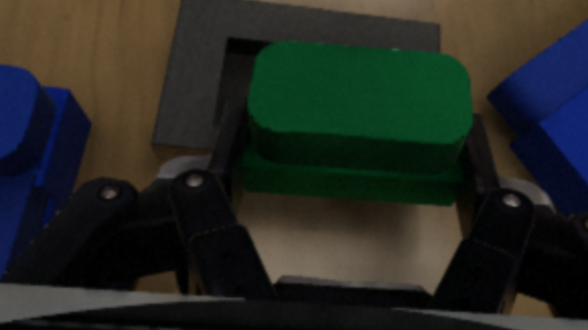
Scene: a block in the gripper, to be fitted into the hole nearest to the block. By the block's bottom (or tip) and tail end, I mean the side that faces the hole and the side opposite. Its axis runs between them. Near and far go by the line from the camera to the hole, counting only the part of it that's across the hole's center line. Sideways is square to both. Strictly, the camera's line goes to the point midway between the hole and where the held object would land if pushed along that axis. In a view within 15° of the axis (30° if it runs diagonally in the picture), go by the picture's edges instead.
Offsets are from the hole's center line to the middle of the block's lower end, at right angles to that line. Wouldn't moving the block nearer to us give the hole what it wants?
No

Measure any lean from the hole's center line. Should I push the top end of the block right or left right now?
Right

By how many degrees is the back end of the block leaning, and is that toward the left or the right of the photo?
9°, toward the left.

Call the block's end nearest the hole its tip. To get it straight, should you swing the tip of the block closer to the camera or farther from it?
farther

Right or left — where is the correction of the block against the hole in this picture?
Left
